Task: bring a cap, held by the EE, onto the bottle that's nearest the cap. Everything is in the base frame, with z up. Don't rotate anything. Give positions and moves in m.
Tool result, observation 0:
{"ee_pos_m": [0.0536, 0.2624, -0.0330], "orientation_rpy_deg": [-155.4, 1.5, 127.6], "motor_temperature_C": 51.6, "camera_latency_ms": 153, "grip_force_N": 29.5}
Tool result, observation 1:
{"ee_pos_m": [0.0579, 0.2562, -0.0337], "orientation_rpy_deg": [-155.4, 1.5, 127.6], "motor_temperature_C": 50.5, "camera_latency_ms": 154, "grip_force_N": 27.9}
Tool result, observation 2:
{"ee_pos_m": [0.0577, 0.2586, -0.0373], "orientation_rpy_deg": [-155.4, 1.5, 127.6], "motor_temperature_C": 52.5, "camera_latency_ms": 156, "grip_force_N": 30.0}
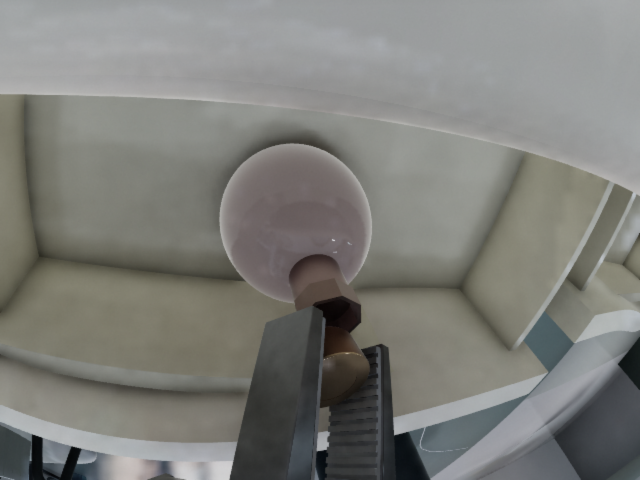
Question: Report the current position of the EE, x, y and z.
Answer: [0.0577, 0.2586, -0.0373]
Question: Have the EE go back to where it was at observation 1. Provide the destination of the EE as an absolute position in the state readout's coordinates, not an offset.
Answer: [0.0579, 0.2562, -0.0337]
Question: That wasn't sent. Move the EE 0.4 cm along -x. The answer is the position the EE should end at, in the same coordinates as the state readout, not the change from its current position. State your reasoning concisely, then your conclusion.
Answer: Now at [0.0577, 0.2586, -0.0373]
Move by [-0.0040, 0.0000, 0.0000]
x: 0.0577 - 0.0040 = 0.0537
y: 0.2586 + 0.0000 = 0.2586
z: -0.0373 + 0.0000 = -0.0373
So: [0.0537, 0.2586, -0.0373]
